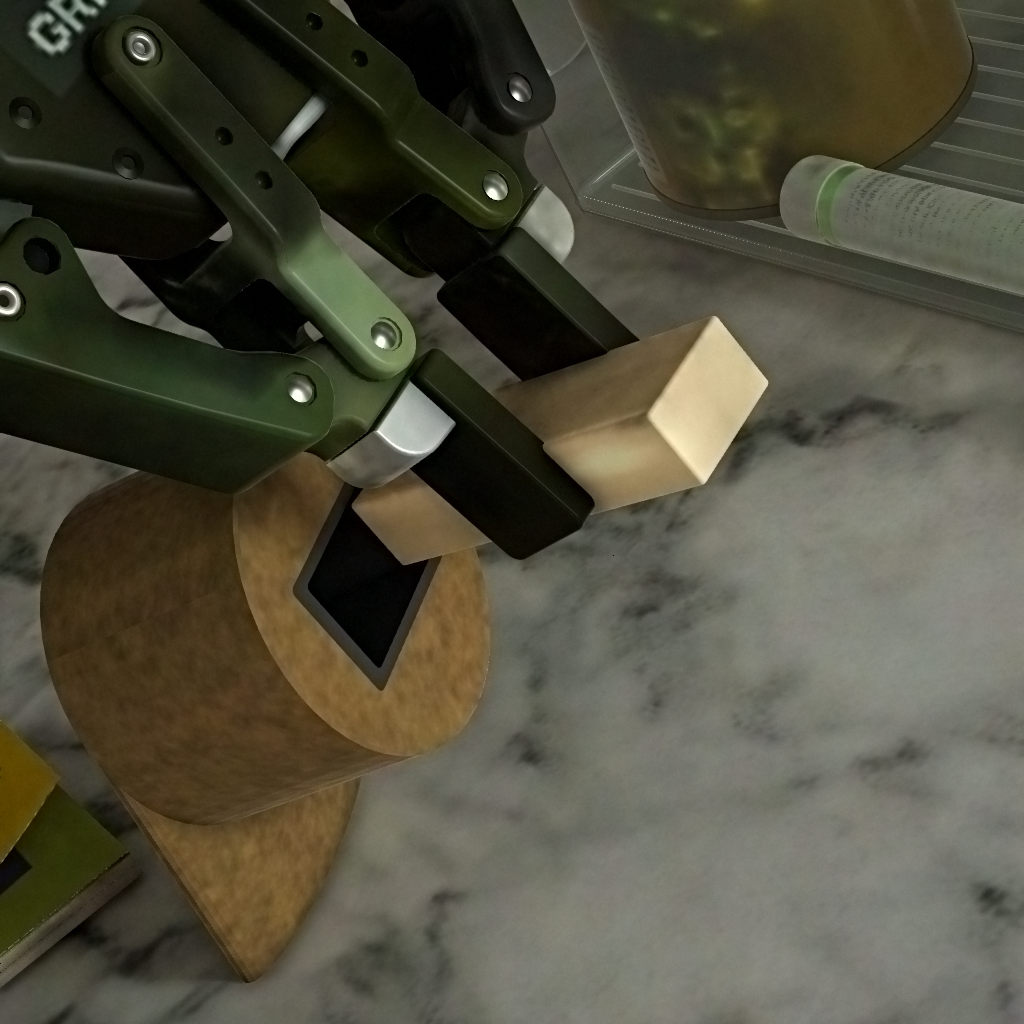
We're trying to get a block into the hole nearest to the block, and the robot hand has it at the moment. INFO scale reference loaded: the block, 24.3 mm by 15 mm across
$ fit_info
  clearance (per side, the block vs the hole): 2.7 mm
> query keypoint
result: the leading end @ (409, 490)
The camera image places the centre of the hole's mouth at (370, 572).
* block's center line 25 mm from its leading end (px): (499, 462)
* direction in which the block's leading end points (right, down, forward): [-0.64, 0.18, 0.75]
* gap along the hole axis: 5.8 mm
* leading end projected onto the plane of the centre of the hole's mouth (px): (385, 500)
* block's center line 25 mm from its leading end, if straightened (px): (518, 443)
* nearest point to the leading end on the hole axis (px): (394, 562)
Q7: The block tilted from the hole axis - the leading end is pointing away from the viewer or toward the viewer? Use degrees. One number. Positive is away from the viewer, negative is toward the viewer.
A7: 15
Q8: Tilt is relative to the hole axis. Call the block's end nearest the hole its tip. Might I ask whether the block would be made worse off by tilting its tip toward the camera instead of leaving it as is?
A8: No
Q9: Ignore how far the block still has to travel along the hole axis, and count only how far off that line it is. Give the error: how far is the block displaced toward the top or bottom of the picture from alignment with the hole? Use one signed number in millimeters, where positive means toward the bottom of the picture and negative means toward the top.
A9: -10.6 mm
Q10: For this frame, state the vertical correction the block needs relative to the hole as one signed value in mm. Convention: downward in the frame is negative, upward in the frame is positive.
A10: -10.6 mm
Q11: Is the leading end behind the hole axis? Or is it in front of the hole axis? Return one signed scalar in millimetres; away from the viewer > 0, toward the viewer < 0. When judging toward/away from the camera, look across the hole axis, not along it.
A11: 12.3
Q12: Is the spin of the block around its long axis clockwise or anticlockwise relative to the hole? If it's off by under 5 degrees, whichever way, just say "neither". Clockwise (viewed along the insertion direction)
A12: neither
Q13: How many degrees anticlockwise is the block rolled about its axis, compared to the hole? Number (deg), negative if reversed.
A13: -2
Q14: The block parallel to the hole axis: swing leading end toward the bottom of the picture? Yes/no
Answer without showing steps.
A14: yes
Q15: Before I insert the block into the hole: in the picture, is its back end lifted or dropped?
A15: Dropped
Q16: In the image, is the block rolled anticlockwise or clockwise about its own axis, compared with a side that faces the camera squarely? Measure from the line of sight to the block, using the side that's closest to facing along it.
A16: anticlockwise
